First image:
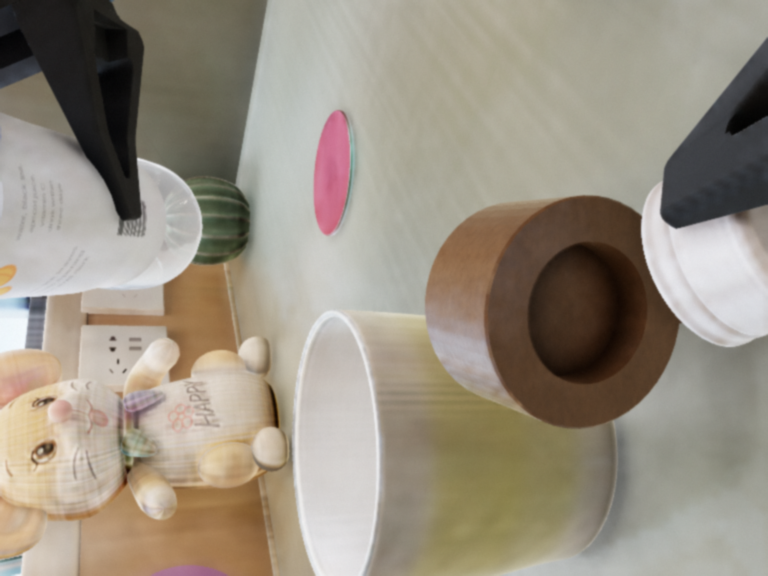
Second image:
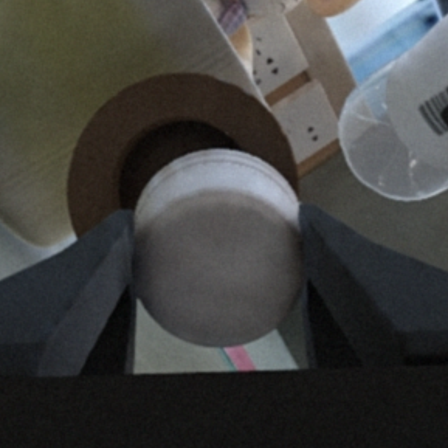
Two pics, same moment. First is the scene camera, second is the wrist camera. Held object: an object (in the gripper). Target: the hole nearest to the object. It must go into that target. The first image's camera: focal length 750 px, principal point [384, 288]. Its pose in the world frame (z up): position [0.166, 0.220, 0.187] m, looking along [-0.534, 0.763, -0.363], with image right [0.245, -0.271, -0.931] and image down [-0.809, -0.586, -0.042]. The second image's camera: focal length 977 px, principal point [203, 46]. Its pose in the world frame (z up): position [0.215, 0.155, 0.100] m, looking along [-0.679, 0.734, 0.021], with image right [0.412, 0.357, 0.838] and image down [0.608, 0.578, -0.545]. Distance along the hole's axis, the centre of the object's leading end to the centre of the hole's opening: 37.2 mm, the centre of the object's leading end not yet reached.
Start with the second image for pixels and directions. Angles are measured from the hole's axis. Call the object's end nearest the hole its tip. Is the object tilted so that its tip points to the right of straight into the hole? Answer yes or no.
no
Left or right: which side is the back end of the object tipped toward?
Right
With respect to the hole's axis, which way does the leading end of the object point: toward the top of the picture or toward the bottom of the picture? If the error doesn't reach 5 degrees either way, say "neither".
up
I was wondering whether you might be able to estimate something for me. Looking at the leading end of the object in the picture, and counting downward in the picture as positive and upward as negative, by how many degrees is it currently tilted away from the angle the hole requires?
-24°
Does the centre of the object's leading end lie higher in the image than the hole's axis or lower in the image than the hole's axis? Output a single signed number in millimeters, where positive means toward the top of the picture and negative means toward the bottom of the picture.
-8.2
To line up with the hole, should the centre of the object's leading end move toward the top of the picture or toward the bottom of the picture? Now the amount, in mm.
up, 8.2 mm
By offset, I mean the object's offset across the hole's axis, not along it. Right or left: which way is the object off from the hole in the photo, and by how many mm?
Right, 10.6 mm
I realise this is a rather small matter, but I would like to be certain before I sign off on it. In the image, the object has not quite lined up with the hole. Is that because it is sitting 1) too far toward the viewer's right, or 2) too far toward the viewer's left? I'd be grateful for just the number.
1
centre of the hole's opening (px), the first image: [589, 313]
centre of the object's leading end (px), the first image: [704, 260]
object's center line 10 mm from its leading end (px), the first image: [755, 239]
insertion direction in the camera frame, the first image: [-0.36, -0.06, 0.93]
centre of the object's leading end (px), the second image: [217, 228]
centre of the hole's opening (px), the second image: [181, 187]
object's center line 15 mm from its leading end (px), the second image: [219, 266]
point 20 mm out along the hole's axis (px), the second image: [171, 186]
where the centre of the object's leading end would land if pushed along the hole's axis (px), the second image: [228, 225]
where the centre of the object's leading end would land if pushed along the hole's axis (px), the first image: [576, 255]
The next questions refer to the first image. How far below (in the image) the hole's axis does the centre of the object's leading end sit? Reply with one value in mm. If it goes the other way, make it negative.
-12.4
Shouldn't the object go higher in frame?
No
